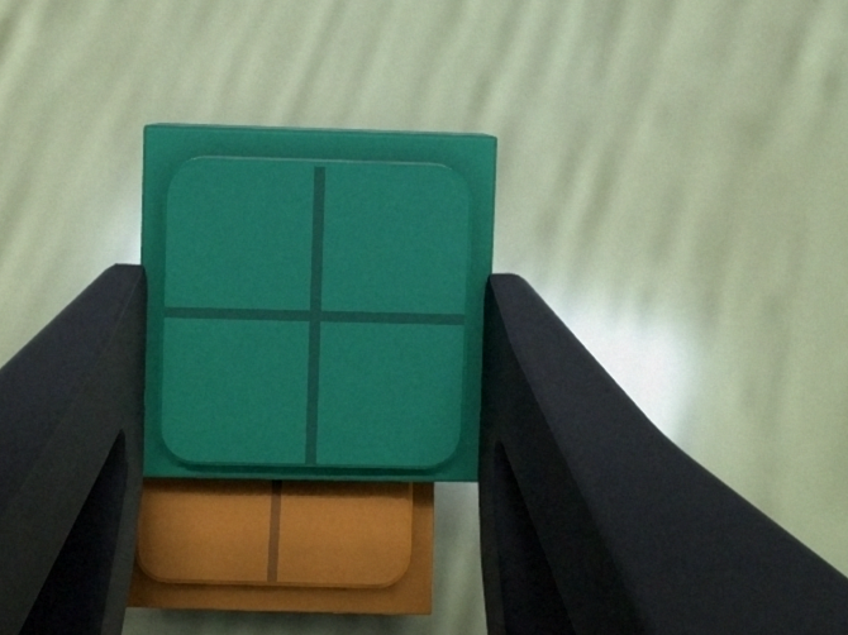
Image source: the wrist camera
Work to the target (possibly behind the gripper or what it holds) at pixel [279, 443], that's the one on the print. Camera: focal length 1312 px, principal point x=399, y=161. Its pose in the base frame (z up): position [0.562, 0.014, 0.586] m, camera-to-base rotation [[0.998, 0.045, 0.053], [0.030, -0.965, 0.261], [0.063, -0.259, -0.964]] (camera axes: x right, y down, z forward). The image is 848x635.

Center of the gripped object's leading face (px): x=317, y=291
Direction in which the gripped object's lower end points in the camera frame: [-0.05, -0.05, 1.00]
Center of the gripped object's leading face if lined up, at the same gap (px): x=277, y=440
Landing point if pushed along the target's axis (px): x=317, y=300
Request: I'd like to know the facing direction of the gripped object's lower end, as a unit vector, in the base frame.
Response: [0.00, 0.31, -0.95]
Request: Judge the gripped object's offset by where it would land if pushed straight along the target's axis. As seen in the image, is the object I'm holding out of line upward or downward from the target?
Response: upward
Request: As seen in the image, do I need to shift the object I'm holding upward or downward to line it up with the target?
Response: downward
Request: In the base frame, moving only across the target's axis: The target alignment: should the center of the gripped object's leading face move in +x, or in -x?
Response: -x
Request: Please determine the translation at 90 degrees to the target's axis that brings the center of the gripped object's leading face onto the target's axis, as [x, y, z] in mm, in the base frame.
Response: [-3.1, -14.3, 0.0]
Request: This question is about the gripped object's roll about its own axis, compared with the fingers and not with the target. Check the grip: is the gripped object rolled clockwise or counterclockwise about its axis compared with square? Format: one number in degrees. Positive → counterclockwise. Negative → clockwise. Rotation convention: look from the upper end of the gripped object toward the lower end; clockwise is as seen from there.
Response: 0
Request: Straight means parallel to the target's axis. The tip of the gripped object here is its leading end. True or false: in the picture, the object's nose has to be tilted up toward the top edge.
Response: False
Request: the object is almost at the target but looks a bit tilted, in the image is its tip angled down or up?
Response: its tip is angled up.
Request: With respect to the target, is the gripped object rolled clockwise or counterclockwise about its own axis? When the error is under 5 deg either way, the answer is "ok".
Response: ok
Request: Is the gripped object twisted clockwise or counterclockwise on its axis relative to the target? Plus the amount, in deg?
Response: 1 deg counterclockwise
